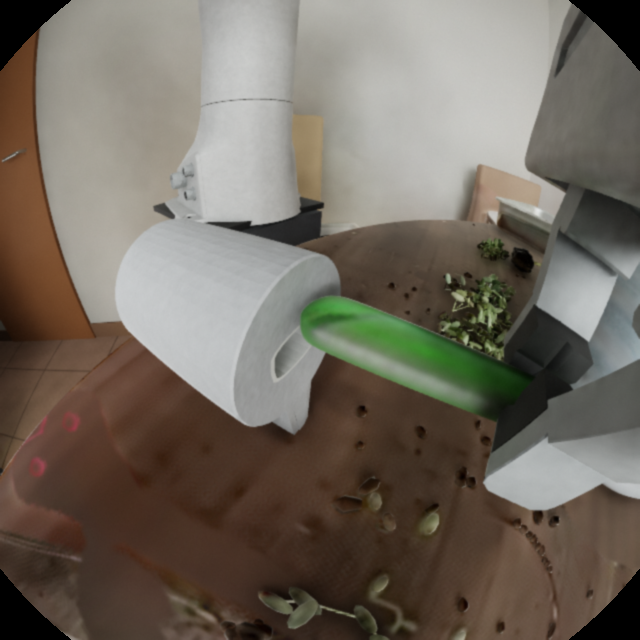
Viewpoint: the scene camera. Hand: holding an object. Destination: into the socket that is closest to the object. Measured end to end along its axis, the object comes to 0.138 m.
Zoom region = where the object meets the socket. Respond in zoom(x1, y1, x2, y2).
zoom(190, 130, 510, 450)
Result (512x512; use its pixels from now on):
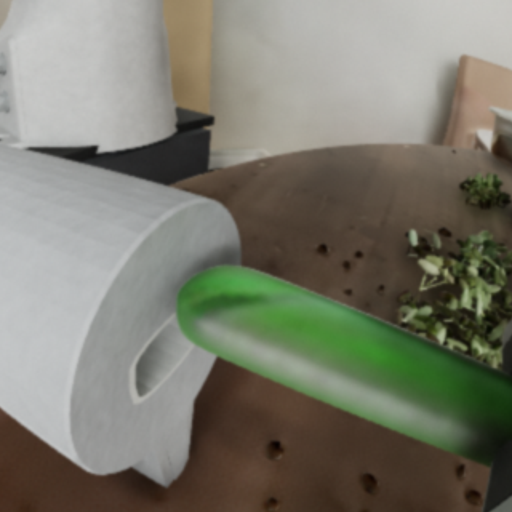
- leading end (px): (187, 289)
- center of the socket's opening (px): (172, 345)
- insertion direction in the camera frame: [-0.86, -0.36, 0.37]
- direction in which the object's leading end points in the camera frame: [-0.85, -0.36, 0.37]
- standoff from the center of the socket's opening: 2.7 mm
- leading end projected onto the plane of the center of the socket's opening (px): (172, 283)
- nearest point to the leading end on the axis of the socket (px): (185, 352)
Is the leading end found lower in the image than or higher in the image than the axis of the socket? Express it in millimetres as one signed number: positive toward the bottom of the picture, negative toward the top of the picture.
-9.1
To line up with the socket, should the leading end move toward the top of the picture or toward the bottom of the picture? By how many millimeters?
down, 9.1 mm
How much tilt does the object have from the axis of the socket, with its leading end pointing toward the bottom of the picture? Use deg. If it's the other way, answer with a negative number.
-1
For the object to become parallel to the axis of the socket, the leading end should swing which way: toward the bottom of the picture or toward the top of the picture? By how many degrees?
down, 1°
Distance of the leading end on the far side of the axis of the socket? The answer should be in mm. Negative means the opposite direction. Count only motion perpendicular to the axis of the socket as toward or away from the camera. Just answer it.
-9.3
